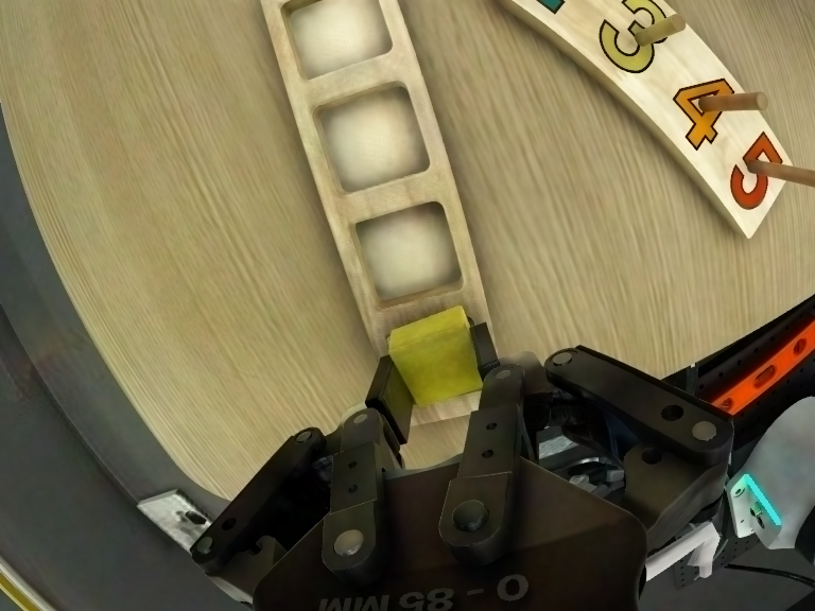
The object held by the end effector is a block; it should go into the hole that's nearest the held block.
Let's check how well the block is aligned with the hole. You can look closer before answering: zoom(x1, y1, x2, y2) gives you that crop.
zoom(300, 210, 530, 440)
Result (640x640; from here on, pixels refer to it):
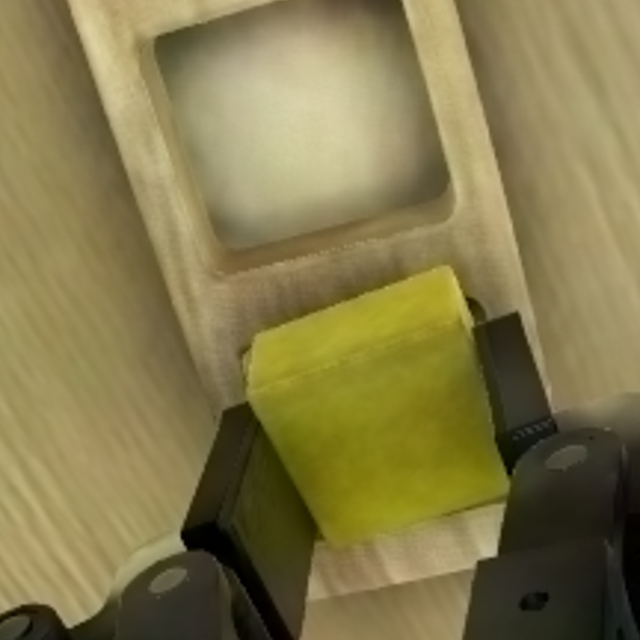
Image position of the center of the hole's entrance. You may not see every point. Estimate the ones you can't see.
(388, 426)
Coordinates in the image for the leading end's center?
(387, 379)
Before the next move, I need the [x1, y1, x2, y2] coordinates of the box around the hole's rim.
[234, 289, 531, 545]
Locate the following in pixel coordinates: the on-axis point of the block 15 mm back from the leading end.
(391, 435)
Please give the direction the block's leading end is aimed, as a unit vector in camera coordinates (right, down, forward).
[0.03, -0.44, 0.90]
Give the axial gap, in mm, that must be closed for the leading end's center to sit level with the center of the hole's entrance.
6.0 mm
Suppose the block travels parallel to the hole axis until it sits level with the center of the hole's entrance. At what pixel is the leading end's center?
(387, 362)
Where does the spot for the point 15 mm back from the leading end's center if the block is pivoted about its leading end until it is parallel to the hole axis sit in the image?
(388, 426)
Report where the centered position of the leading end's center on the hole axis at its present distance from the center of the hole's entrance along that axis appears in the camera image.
(388, 444)
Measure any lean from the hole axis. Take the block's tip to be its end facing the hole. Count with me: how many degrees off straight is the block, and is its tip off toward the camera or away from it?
6 degrees, toward the camera.
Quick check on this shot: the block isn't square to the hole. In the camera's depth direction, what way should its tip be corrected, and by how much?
Away from the camera, 6°
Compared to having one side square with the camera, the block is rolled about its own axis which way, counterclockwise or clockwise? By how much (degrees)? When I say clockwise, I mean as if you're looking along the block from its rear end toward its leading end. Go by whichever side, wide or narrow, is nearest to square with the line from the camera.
Counterclockwise, 18°
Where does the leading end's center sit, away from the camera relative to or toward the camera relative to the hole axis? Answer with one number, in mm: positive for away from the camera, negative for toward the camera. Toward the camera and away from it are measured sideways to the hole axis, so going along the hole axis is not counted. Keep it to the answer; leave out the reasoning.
-11.4
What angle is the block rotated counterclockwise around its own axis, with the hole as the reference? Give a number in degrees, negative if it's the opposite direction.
8
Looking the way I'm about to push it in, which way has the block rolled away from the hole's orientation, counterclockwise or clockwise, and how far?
Counterclockwise, 8°.
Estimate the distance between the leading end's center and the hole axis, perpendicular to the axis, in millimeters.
11.4 mm
